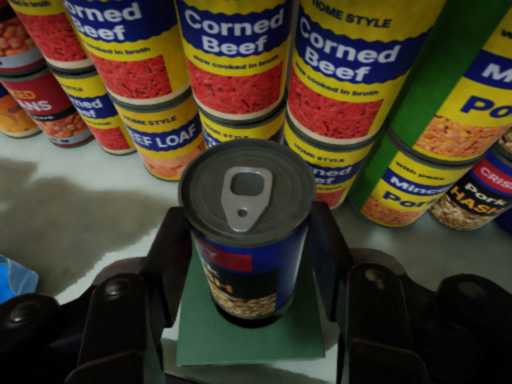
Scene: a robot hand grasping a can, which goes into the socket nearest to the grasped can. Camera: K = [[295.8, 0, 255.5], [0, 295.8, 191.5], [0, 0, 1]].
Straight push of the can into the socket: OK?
No. Swing the can's rear end 8 deg toward the bottom of the picture, pivoting on its bottom. Then push it straight in.
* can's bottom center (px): x=252, y=273
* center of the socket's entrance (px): x=252, y=281
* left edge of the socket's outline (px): x=209, y=282
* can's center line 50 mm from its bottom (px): x=249, y=228
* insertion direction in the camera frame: [0.01, 0.53, 0.85]
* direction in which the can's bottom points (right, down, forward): [0.02, 0.63, 0.77]
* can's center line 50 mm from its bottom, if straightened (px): x=250, y=241
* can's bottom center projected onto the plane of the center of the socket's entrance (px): x=253, y=281
